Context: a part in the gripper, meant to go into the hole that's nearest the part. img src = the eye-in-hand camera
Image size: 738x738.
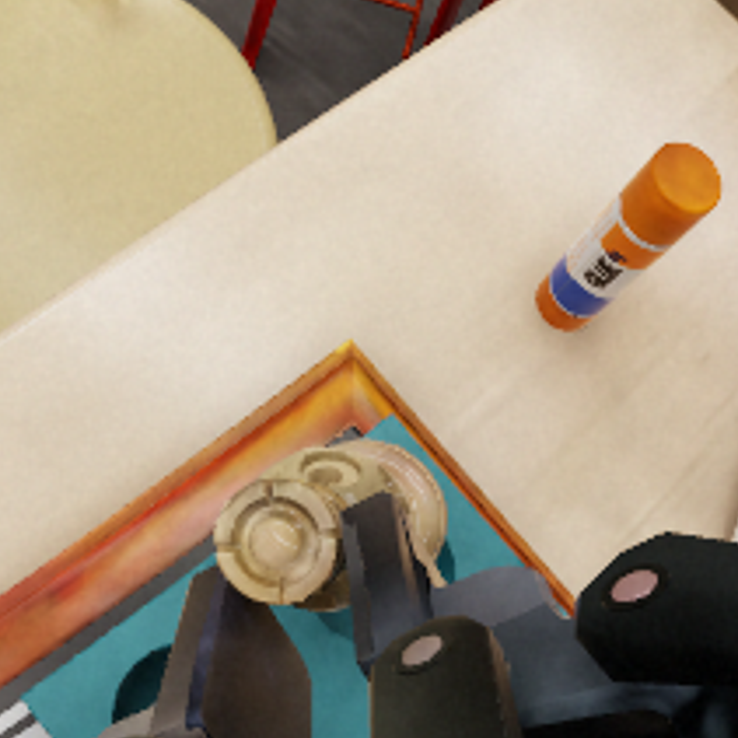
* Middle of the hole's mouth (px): (380, 570)
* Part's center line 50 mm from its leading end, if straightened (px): (444, 457)
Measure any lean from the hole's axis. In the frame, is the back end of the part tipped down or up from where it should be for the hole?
down
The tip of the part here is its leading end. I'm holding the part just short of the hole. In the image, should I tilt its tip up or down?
Down
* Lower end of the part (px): (367, 518)
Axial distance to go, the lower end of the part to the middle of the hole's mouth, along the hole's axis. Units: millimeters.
Unclear at this size: probably 9 to 32 mm. A closer look would help.
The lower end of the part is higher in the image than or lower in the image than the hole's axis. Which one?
Higher
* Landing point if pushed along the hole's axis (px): (344, 536)
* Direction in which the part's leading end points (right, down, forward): [0.21, 0.28, 0.94]
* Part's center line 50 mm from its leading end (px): (314, 527)
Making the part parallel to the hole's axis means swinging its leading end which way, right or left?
Left
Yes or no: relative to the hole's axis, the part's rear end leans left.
Yes
